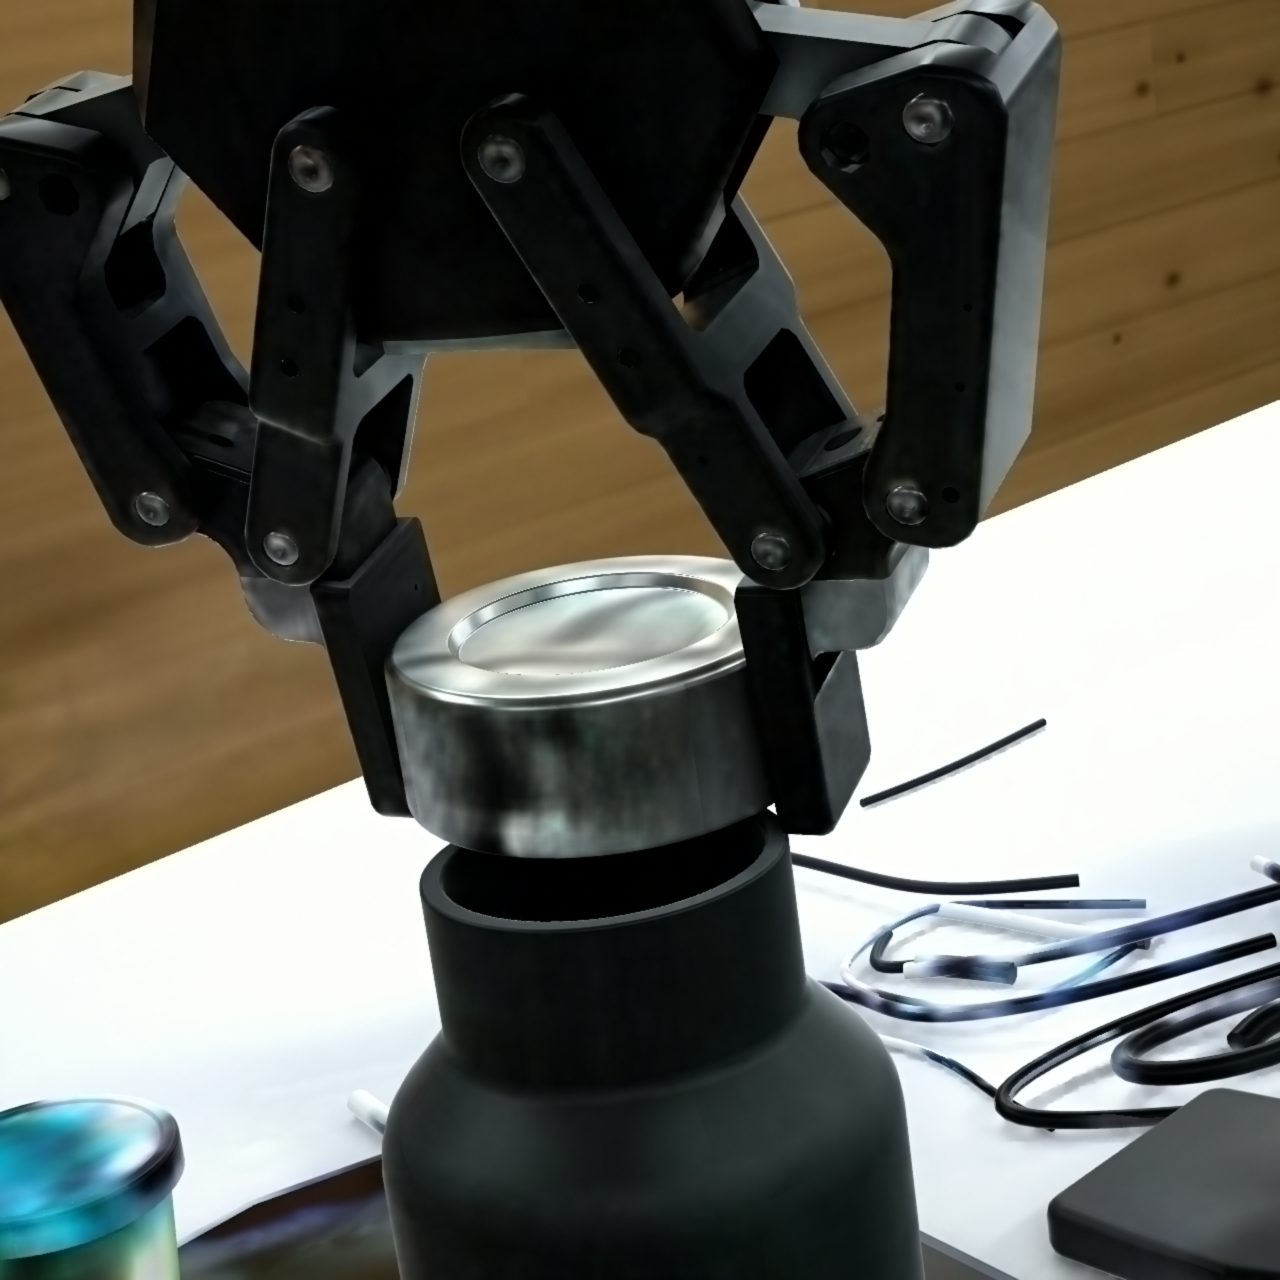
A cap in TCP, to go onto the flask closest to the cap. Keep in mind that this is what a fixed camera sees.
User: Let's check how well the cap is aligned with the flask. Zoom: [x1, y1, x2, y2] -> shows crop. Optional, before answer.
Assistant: [200, 390, 960, 1150]
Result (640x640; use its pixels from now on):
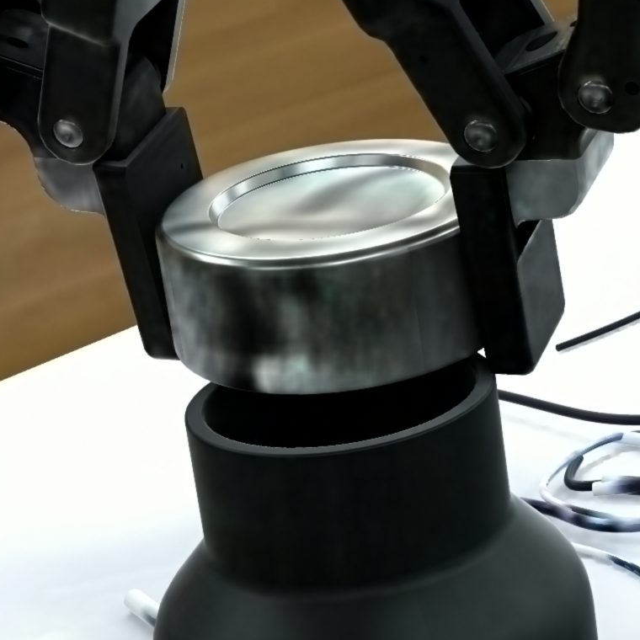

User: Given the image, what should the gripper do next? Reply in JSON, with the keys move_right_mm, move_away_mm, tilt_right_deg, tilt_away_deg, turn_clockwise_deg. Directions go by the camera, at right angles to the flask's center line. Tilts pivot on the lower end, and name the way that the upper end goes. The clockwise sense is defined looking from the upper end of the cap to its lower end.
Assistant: {"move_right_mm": -3.0, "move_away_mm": -17.6, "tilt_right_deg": 0, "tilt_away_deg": 3, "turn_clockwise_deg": 0}
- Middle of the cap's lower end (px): (348, 321)
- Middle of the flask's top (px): (339, 390)
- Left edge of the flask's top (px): (182, 413)
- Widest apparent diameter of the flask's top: 314 px
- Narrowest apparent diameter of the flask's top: 113 px
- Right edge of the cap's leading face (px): (521, 295)
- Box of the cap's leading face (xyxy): [175, 255, 521, 395]
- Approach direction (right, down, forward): [0.13, 0.95, 0.28]
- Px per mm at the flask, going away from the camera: 2.3
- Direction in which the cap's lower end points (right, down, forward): [0.13, 0.93, 0.33]
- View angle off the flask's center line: 69°
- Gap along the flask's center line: 0.0050 m
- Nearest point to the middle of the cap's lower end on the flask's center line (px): (335, 360)
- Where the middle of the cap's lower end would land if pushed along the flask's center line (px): (352, 349)
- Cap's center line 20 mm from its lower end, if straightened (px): (331, 203)
